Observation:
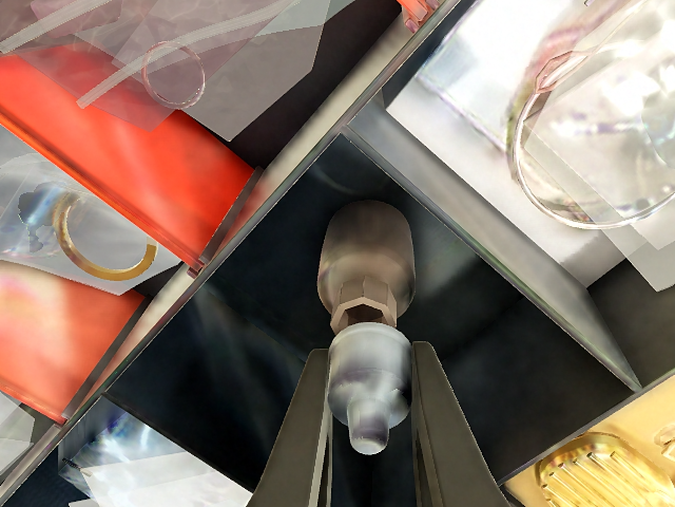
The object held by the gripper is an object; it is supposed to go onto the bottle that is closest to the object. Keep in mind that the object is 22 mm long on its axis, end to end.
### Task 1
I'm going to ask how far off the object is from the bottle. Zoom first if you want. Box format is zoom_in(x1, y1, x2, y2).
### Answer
zoom_in(230, 220, 460, 450)
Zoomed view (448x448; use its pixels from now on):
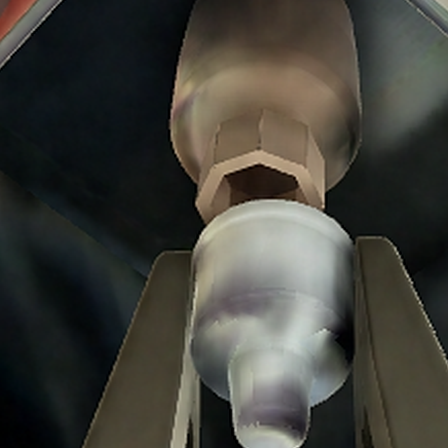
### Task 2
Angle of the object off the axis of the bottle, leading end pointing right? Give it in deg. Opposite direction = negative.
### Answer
-1.2
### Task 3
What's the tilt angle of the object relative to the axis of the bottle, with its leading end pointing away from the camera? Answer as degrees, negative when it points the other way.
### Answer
-5.6
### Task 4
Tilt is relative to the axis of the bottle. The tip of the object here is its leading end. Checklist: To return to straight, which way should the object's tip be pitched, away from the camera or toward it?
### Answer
The tip should be pitched 5.6° away from the camera.
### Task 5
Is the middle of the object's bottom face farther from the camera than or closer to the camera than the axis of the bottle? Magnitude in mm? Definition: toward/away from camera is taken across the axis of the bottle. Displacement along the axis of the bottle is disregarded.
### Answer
Farther, 5.9 mm
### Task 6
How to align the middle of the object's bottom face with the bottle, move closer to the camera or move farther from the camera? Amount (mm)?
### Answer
Closer, 5.9 mm
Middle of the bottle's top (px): [259, 205]
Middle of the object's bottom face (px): [276, 262]
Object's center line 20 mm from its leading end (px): [272, 422]
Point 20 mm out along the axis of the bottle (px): [248, 340]
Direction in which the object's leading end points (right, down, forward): [0.07, -0.55, 0.83]
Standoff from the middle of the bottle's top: 1.2 mm
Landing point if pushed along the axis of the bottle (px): [276, 254]
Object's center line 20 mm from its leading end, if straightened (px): [268, 405]
